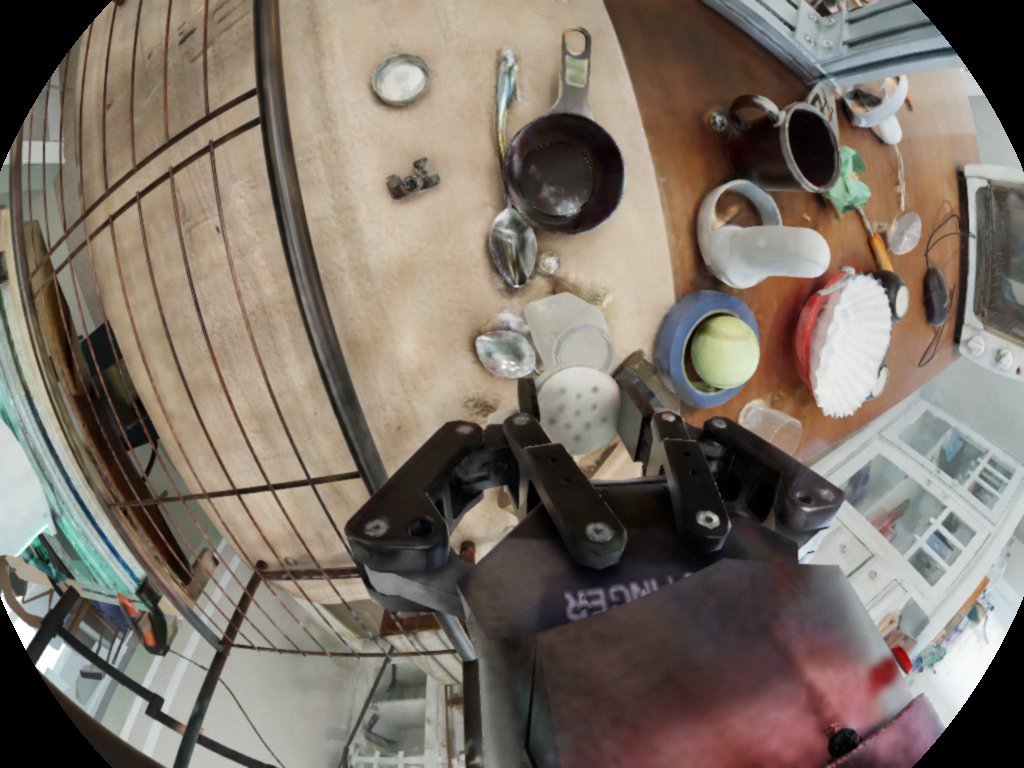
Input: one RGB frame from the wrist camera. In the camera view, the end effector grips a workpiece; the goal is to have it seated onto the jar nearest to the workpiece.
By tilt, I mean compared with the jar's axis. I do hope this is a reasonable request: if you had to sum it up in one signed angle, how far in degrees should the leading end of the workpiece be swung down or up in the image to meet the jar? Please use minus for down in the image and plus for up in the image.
+12°

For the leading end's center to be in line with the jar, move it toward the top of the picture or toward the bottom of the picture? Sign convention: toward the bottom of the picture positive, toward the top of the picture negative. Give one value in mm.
-7.7

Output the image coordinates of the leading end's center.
[571, 403]

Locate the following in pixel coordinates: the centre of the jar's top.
[587, 357]

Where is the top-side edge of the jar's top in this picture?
[589, 327]

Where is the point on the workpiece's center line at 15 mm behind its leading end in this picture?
[577, 411]

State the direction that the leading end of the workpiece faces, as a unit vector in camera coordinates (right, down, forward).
[-0.04, -0.16, 0.99]

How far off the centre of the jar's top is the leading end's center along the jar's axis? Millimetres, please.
46.1 mm

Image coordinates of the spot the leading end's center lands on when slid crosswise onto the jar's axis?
[613, 386]

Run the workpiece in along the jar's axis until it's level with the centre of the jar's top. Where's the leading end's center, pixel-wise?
[552, 370]
